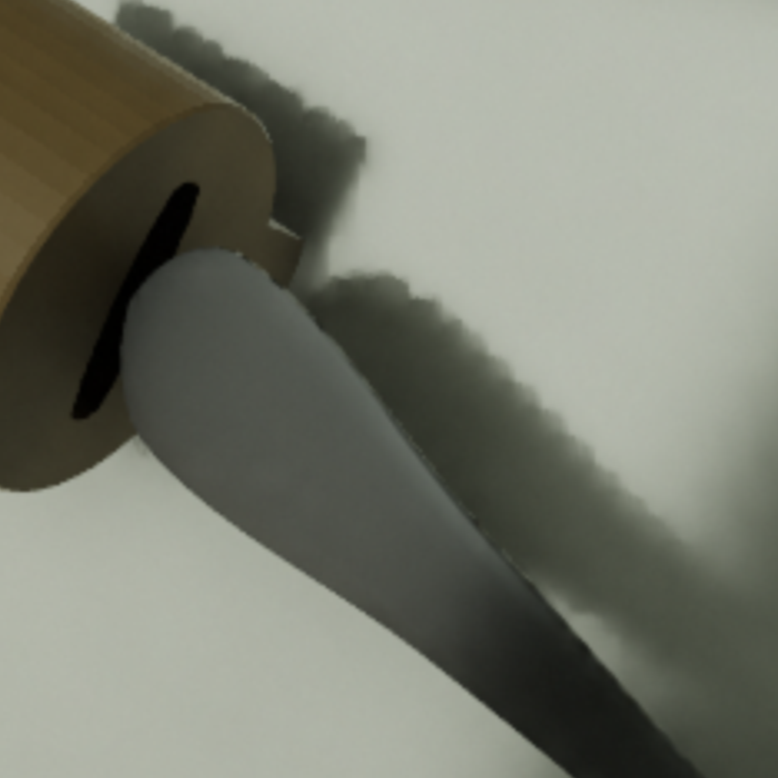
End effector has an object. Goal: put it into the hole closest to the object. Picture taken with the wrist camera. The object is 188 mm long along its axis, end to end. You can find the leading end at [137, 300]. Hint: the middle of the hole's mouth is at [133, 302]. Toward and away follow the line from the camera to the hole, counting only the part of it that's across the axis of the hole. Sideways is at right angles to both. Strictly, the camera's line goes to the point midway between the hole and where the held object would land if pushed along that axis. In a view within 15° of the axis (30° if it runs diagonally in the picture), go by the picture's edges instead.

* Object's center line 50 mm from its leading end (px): [483, 617]
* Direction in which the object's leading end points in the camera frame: [-0.65, -0.44, 0.62]
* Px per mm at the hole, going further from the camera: 4.5
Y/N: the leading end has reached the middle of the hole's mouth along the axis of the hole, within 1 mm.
Yes
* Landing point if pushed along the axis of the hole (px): [135, 298]
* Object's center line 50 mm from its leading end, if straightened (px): [547, 590]
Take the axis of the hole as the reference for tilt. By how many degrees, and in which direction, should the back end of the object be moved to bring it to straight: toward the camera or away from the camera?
10.9°, away from the camera
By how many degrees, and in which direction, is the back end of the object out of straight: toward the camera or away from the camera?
10.9°, toward the camera
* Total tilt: 12.3°
